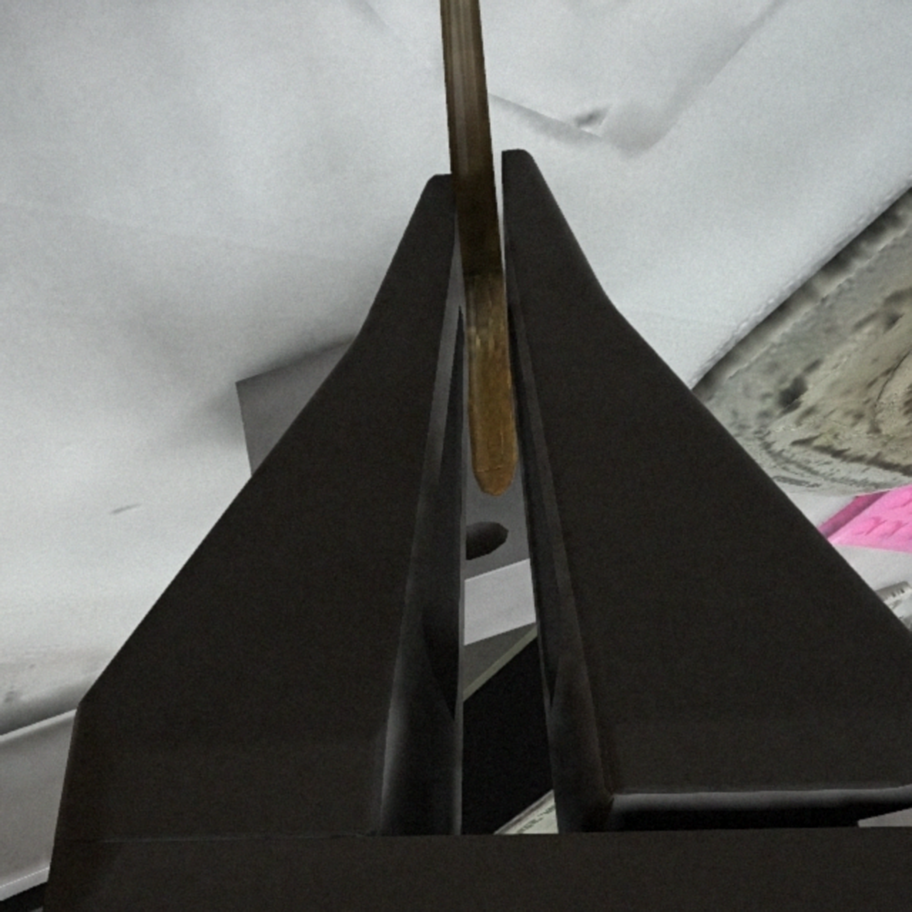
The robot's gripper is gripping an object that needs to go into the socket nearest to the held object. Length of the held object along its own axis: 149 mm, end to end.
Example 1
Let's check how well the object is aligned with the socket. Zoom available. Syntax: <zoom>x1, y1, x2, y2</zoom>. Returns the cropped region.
<zoom>390, 390, 600, 600</zoom>
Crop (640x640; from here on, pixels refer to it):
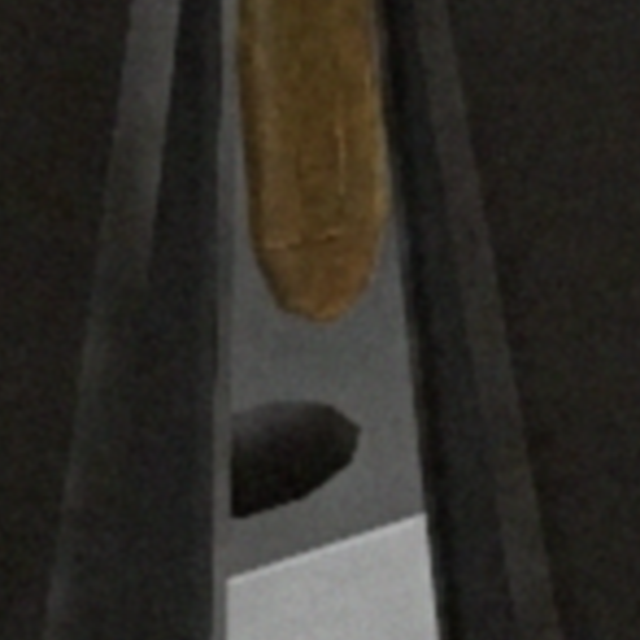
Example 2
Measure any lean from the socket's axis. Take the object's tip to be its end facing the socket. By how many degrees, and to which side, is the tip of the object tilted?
5.4° to the left
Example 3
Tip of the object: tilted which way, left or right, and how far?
5.4° to the left
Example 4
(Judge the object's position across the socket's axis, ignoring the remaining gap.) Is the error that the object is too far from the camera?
Yes
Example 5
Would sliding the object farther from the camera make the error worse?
Yes
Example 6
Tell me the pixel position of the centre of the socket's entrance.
[260, 458]
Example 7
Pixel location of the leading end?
[325, 310]
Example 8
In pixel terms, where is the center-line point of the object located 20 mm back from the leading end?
[311, 122]
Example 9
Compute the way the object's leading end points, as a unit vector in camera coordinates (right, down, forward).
[0.08, 0.53, 0.84]
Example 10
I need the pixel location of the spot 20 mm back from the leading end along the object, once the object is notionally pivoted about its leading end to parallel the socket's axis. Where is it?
[275, 128]
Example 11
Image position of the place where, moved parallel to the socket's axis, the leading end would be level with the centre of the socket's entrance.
[355, 419]
